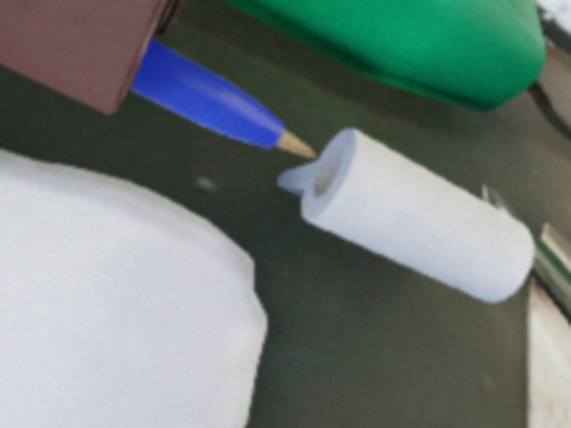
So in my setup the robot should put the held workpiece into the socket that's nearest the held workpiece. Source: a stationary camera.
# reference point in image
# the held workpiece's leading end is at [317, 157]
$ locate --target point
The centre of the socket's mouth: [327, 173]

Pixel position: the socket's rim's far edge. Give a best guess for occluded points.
[320, 169]
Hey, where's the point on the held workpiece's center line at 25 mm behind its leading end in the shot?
[177, 83]
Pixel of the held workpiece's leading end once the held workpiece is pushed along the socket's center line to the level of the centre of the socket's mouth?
[325, 161]
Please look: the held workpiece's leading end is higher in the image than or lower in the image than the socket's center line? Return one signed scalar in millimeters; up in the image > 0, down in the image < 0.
1.6
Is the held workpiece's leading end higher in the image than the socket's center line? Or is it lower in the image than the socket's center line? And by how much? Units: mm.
Higher, 1.6 mm
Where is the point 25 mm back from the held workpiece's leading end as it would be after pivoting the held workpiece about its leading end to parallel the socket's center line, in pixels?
[176, 85]
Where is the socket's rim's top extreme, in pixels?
[339, 149]
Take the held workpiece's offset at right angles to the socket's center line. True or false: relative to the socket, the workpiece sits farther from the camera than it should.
True
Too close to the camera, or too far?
Too far.
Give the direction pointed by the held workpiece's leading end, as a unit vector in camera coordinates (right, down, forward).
[0.80, 0.44, 0.39]
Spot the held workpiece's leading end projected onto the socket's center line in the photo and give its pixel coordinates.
[319, 169]
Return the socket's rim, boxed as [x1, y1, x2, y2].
[313, 149, 342, 197]
